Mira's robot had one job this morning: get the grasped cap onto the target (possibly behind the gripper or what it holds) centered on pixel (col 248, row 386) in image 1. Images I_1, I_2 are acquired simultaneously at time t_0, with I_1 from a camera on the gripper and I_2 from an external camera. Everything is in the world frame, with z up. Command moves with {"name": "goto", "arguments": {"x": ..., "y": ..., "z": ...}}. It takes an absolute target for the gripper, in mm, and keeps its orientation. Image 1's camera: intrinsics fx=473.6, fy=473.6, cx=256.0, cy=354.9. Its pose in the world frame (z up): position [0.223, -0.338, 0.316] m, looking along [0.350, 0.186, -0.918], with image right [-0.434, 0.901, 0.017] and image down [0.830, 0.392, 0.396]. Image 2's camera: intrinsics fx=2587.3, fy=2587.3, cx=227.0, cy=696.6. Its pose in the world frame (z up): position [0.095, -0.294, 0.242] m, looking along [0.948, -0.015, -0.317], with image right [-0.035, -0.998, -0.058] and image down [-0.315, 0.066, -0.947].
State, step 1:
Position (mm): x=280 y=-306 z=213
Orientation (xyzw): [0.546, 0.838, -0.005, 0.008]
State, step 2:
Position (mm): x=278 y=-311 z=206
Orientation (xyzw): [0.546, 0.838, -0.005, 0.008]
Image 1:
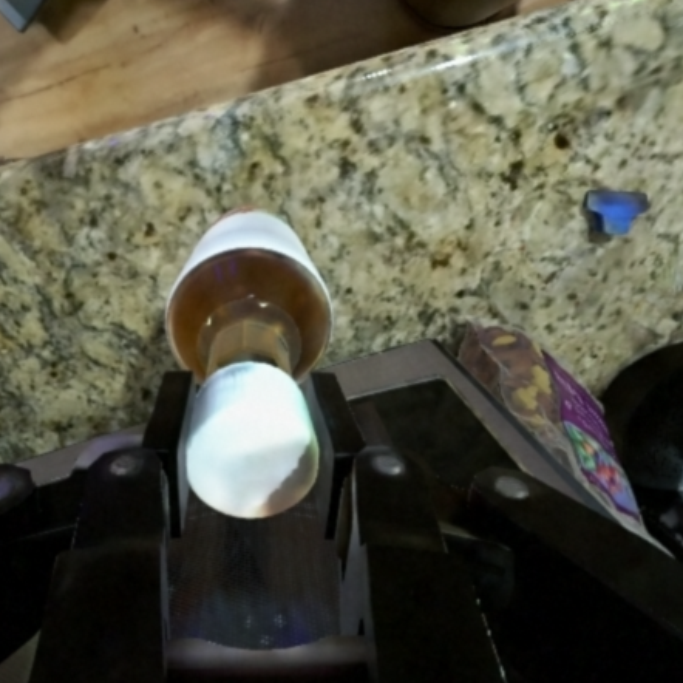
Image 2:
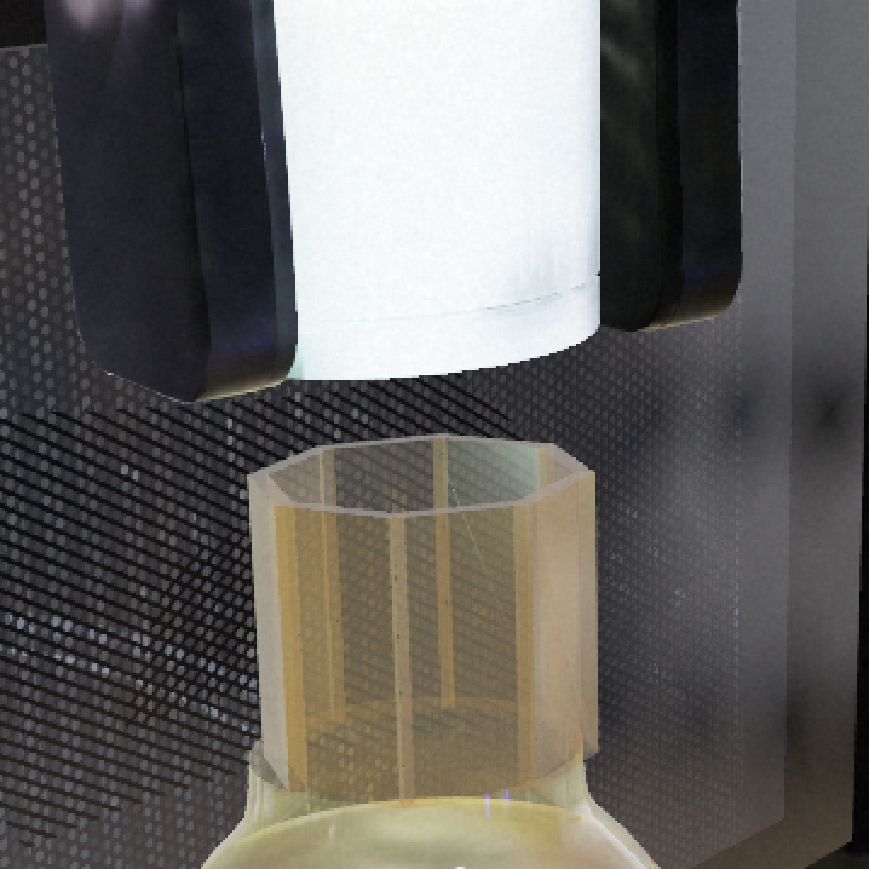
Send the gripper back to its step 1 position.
{"name": "goto", "arguments": {"x": 280, "y": -306, "z": 213}}
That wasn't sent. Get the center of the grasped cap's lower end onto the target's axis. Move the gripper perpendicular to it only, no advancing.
{"name": "goto", "arguments": {"x": 275, "y": -313, "z": 206}}
